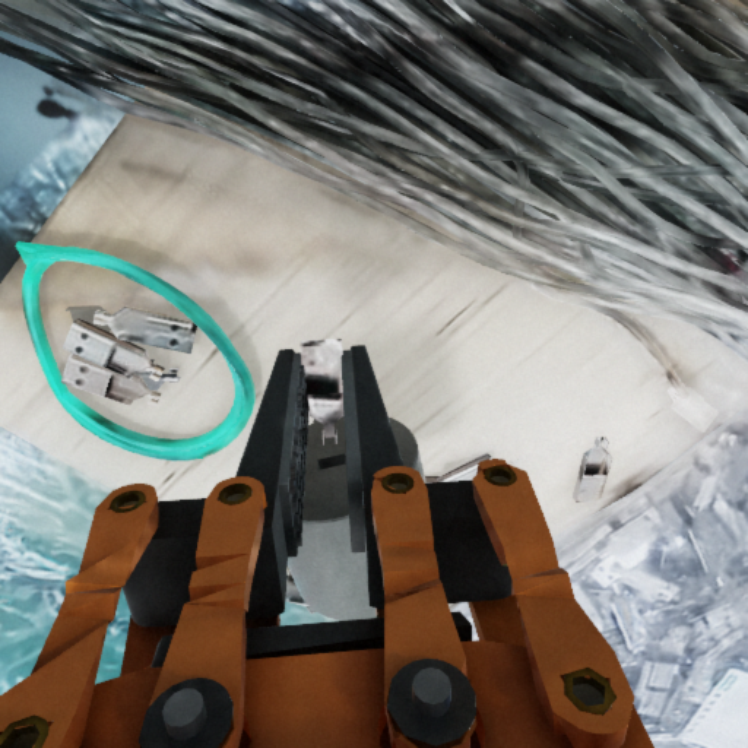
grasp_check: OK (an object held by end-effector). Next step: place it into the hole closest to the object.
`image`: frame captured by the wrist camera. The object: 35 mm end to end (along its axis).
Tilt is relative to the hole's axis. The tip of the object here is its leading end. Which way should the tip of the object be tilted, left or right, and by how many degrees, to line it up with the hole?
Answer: Right, 10 degrees
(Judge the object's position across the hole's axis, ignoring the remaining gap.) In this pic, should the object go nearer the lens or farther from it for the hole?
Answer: Farther
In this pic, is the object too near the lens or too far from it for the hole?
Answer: Too near
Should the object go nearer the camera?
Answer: No
